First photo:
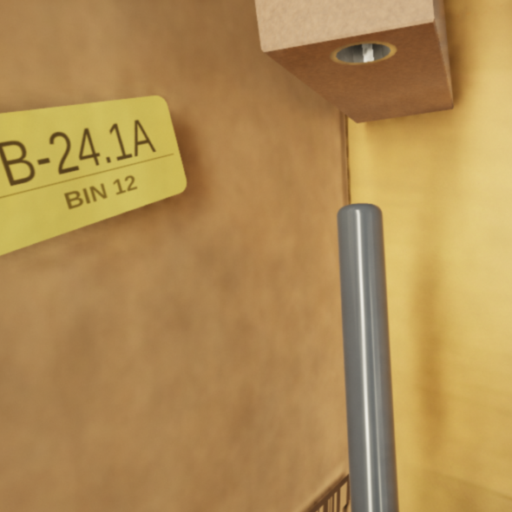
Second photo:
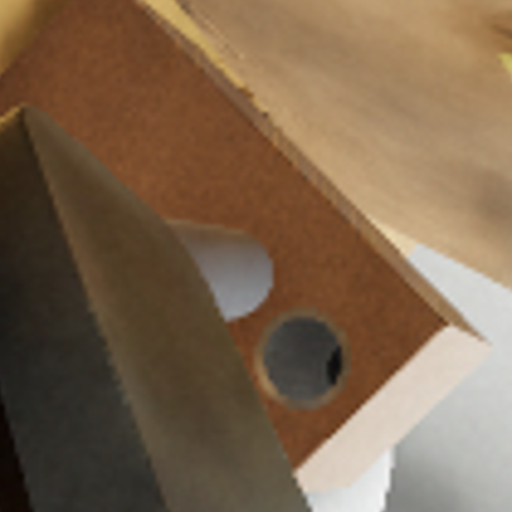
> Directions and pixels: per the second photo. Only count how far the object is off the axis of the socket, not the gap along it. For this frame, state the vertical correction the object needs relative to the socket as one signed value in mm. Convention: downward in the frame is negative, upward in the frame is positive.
-8.1 mm
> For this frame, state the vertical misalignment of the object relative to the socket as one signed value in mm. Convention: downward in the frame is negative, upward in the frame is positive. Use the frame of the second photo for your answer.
+8.1 mm
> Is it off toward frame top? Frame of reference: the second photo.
Yes
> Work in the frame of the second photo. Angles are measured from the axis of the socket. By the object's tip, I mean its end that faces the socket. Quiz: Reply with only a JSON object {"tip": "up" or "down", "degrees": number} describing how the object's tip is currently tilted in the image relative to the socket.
{"tip": "up", "degrees": 5.1}
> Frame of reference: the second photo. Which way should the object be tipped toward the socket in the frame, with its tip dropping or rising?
dropping
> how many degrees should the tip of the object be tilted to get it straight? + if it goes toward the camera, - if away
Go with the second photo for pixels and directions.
+10.8°
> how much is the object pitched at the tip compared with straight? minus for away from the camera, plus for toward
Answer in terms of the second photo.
-10.8°
